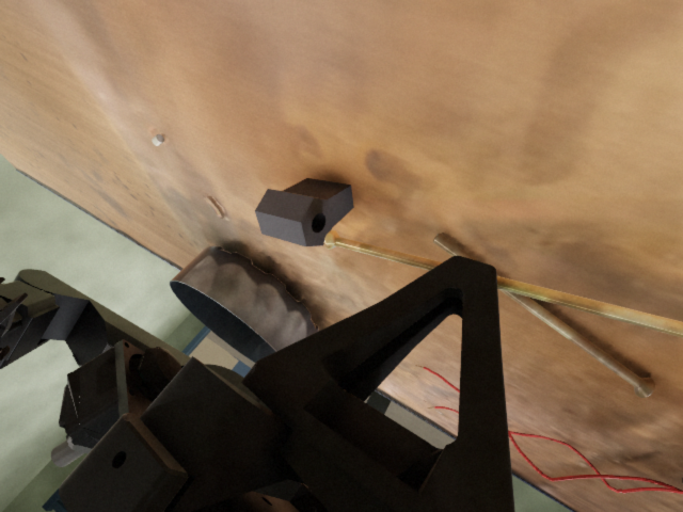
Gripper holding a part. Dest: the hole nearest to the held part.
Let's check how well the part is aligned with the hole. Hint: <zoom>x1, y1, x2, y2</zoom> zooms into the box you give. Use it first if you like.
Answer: <zoom>300, 170, 420, 290</zoom>
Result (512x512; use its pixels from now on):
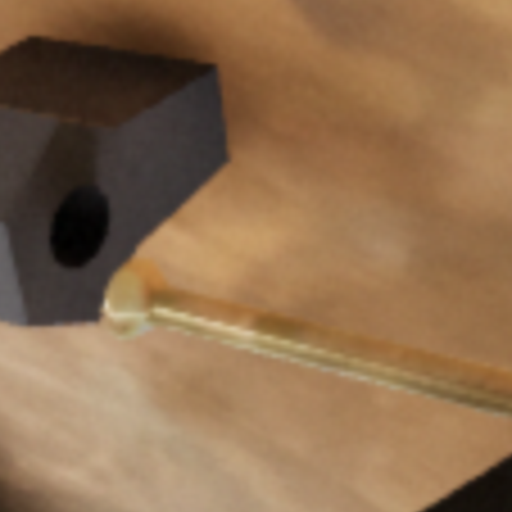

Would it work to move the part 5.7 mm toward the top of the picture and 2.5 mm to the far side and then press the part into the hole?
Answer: No. Tilt the part's back end 3° to the near side, pivoting on its leading end. Then make that move, and slide it straight in.
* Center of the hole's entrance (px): (80, 226)
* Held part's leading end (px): (125, 295)
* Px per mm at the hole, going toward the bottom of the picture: 9.5
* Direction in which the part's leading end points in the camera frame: [-0.84, -0.24, 0.49]
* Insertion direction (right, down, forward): [-0.82, -0.24, 0.53]

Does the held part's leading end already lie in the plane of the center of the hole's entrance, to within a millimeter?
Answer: No
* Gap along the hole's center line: 9.4 mm
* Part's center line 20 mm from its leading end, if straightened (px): (295, 341)
